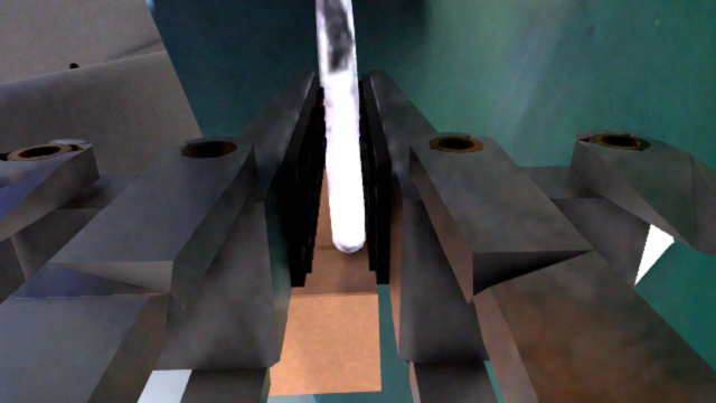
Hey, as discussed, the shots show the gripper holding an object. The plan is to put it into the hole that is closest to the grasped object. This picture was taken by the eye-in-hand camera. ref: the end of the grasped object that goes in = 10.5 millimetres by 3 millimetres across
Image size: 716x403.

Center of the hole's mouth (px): (333, 247)
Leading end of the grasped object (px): (349, 250)
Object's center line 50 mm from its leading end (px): (340, 105)
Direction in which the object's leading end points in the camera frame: [0.04, 0.84, 0.54]
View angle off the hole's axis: 63 deg
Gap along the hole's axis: 0.16 cm
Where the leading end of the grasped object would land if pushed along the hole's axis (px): (349, 254)
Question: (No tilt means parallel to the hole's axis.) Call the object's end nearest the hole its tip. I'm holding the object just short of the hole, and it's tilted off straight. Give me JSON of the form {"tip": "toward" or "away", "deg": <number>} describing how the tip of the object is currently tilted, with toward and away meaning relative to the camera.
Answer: {"tip": "away", "deg": 11}
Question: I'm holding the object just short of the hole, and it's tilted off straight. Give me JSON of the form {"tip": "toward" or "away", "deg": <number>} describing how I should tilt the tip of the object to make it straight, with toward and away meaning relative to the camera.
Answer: {"tip": "toward", "deg": 11}
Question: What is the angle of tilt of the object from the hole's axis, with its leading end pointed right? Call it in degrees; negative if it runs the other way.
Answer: 1
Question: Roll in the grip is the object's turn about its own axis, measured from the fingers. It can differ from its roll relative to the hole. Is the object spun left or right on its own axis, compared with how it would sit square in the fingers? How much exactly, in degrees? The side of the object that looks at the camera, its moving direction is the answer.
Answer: Right, 2 deg
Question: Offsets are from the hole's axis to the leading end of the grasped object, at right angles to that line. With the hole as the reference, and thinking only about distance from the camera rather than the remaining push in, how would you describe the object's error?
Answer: Closer to the camera than the target
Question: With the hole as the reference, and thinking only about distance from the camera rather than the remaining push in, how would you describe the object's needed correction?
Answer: Further from the camera
